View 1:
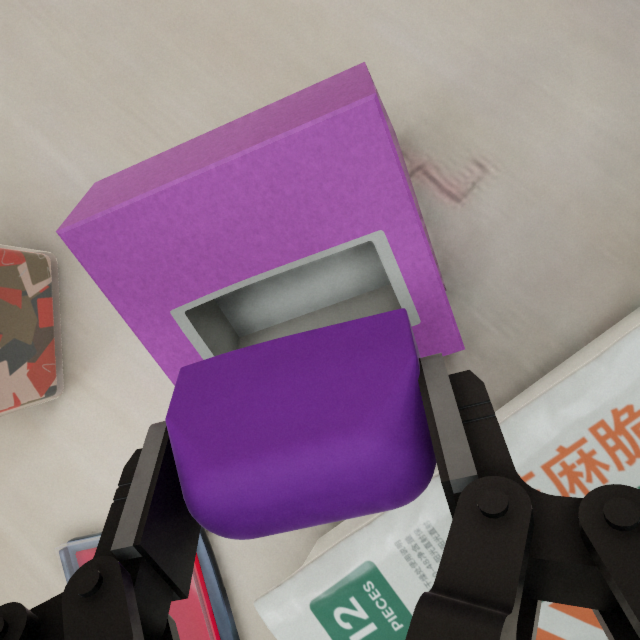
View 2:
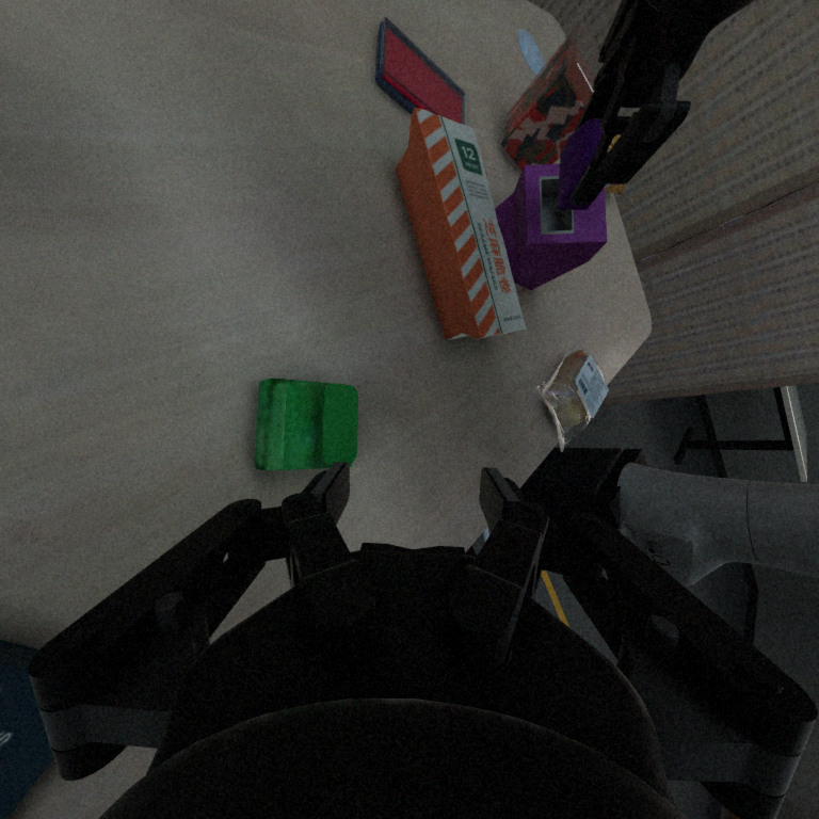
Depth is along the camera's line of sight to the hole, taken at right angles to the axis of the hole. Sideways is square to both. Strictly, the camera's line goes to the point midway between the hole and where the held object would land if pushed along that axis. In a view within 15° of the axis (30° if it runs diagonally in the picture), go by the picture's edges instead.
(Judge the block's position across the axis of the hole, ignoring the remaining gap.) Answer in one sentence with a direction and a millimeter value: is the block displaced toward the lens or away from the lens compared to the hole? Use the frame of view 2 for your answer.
It is displaced 3.3 mm toward the lens.
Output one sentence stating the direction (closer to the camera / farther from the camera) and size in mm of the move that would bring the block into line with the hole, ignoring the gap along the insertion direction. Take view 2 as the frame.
Move it 3.3 mm farther from the camera.
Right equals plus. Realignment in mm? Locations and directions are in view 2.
-4.1 mm
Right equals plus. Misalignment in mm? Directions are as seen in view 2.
4.1 mm
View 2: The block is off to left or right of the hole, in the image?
Right
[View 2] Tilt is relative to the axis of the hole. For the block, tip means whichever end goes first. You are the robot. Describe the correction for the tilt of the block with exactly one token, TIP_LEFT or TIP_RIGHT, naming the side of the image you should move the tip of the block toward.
TIP_LEFT
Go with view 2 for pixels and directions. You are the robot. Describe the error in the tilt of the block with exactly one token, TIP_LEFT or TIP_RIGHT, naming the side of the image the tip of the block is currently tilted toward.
TIP_RIGHT
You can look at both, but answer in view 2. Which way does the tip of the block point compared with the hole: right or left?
Right
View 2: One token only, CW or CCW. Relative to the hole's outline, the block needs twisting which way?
CCW
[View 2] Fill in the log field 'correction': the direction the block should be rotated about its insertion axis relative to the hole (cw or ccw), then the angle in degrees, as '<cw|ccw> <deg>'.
ccw 5.3
